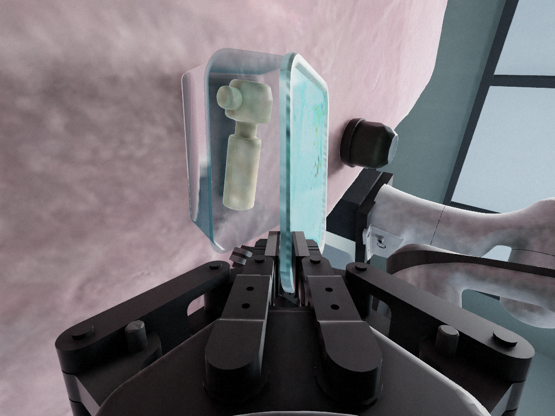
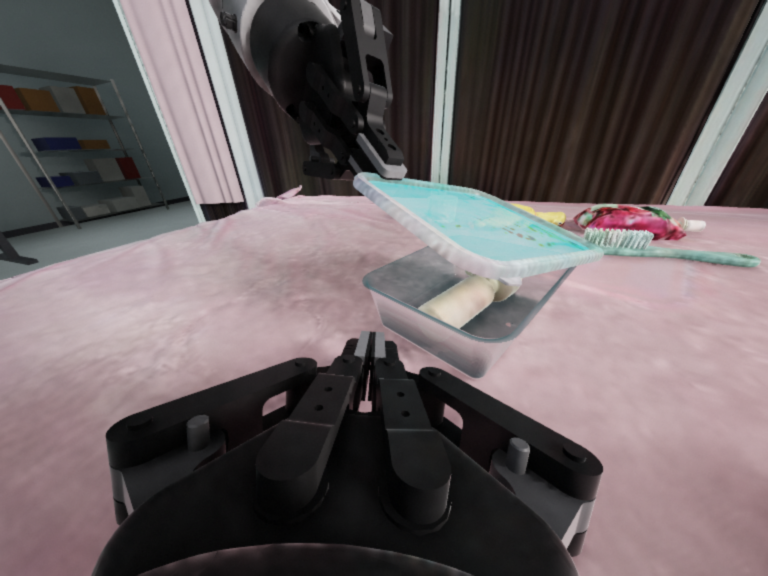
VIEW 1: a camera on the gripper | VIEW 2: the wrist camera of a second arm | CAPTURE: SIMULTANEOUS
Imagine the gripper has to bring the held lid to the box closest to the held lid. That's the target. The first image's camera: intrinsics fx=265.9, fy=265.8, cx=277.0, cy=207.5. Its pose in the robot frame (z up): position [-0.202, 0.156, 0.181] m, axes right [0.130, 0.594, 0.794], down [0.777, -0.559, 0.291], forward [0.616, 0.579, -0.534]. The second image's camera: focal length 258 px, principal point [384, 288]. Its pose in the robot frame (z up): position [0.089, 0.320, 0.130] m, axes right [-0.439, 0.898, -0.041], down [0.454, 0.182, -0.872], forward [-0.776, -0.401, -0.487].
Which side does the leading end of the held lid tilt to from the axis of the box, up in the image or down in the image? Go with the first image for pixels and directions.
down
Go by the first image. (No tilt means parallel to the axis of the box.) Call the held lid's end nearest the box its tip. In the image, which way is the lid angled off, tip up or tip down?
Tip down
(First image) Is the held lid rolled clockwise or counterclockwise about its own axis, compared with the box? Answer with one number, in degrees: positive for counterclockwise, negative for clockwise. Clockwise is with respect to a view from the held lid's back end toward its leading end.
-8
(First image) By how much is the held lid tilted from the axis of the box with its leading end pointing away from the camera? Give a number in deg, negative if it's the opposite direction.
-13
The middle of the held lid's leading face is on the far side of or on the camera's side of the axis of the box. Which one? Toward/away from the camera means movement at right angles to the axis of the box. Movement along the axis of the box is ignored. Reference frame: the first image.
far side
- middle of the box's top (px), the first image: [262, 155]
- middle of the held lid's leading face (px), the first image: [306, 175]
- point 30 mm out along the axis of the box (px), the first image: [292, 162]
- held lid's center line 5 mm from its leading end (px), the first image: [312, 176]
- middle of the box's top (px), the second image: [472, 268]
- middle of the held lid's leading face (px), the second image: [481, 221]
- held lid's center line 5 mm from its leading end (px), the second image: [484, 213]
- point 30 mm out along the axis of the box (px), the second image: [477, 230]
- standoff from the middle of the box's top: 39.5 mm
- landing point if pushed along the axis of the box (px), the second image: [473, 274]
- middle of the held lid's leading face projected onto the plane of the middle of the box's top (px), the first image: [266, 165]
